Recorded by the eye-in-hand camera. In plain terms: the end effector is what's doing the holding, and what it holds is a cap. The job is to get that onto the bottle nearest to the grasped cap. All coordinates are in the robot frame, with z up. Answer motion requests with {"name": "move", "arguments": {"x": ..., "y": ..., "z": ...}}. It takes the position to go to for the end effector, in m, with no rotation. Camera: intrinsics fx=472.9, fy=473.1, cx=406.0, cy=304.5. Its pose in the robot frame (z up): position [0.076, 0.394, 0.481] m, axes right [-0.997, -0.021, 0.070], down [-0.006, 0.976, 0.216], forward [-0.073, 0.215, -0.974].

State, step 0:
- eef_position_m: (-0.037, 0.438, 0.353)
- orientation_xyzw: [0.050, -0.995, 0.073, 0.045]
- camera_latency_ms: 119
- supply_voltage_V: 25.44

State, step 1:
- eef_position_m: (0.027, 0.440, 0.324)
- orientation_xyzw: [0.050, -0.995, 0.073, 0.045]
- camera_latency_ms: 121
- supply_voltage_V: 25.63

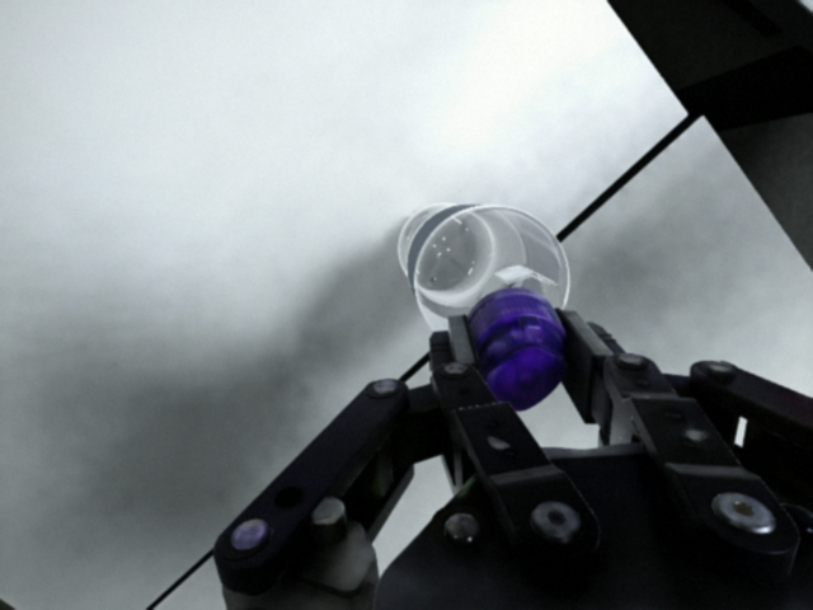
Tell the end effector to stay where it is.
{"name": "move", "arguments": {"x": 0.027, "y": 0.440, "z": 0.324}}
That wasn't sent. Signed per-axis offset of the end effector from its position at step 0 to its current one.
(0.064, 0.002, -0.029)
